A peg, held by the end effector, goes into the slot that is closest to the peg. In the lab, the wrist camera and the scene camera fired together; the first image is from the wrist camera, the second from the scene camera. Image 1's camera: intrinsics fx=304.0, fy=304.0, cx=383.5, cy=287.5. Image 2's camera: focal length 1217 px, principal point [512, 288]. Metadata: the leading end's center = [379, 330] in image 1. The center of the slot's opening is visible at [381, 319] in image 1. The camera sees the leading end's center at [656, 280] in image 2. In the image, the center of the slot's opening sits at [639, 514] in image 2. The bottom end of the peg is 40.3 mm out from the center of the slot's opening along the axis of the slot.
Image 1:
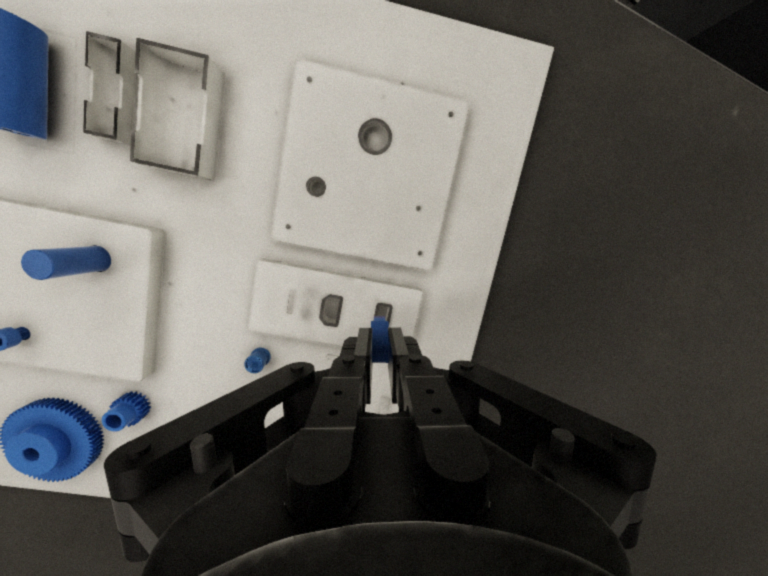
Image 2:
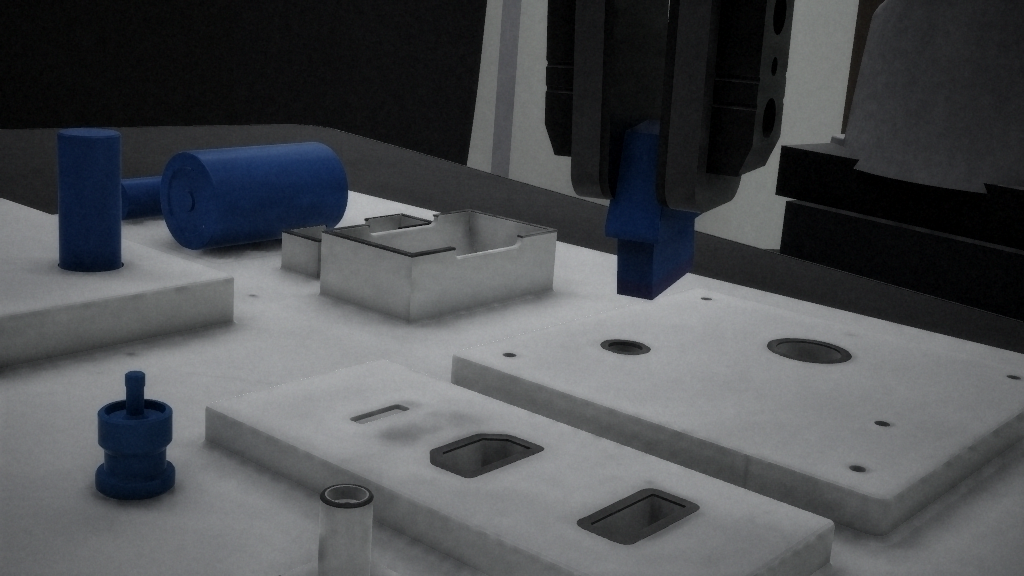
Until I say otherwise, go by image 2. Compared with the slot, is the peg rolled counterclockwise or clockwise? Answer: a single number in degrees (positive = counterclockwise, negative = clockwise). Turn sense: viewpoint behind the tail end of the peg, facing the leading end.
11
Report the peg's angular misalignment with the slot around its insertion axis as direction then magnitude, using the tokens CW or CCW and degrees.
CCW 11
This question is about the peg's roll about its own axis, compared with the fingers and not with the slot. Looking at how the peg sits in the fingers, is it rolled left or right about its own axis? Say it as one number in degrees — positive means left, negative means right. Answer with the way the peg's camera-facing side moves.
0
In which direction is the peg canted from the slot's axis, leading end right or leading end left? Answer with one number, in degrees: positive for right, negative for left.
4
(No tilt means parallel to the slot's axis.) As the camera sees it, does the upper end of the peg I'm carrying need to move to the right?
Yes
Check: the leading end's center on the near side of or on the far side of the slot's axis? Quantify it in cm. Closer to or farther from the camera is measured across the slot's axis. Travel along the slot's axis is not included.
Far side, 0.62 cm
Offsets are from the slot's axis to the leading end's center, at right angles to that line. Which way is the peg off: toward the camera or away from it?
Away from the camera, 6.2 mm.
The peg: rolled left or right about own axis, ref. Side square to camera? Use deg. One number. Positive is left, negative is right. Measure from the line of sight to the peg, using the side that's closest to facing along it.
23
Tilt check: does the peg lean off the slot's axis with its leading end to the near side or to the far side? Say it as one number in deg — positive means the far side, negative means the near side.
6
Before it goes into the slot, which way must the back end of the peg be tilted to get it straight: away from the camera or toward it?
The back end must be tilted 6° away from the camera.
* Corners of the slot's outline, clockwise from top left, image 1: [379, 305], [389, 307], [384, 333], [374, 331]
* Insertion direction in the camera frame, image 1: [-0.06, -0.18, 0.98]
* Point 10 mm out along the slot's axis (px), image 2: [644, 461]
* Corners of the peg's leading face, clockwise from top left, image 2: [616, 294], [659, 262], [693, 268], [652, 300]
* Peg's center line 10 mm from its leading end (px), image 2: [657, 224]
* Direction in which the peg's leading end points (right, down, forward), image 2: [0.02, 0.94, 0.34]
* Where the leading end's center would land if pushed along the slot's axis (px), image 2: [633, 499]
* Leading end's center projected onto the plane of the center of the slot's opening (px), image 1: [377, 312]
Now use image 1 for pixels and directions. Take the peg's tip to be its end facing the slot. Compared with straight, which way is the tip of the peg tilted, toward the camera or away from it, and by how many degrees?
Toward the camera, 7°
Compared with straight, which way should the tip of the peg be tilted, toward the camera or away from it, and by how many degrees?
Away from the camera, 7°
